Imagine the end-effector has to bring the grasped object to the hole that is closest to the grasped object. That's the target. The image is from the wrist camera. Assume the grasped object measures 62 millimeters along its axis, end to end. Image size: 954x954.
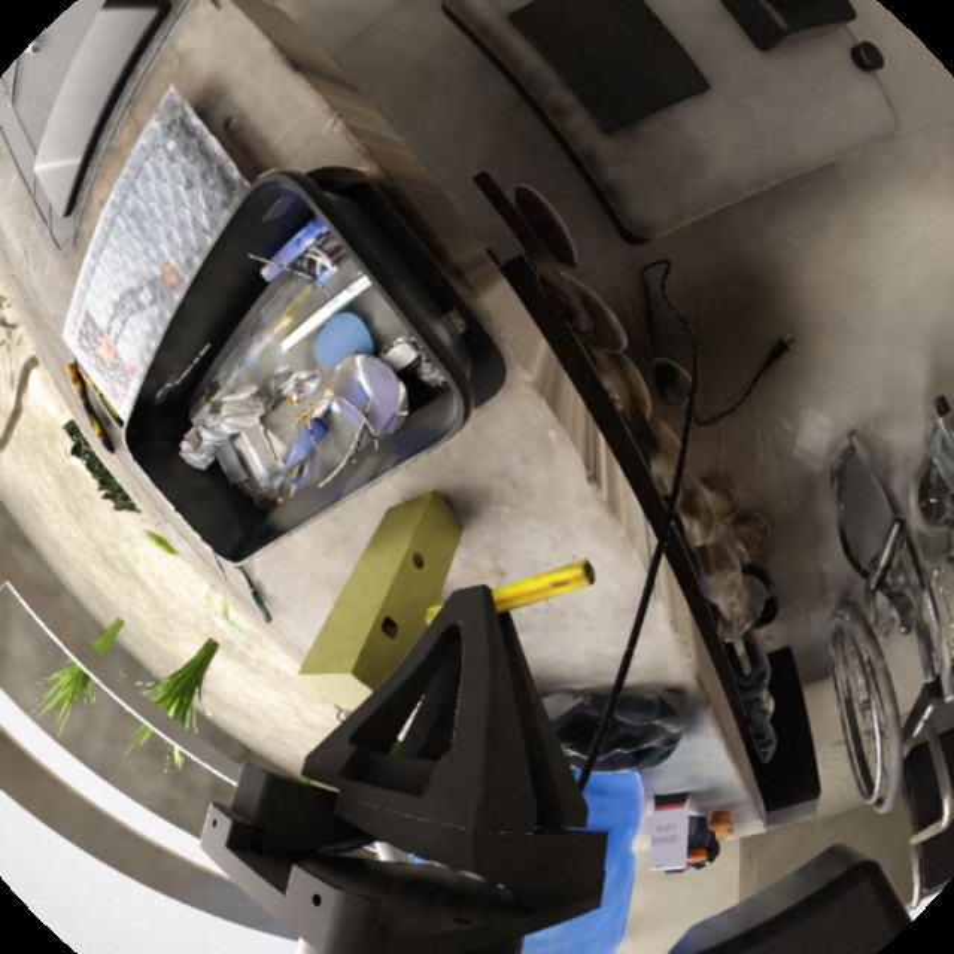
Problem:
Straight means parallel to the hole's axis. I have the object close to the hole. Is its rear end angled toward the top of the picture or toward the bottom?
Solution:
Top
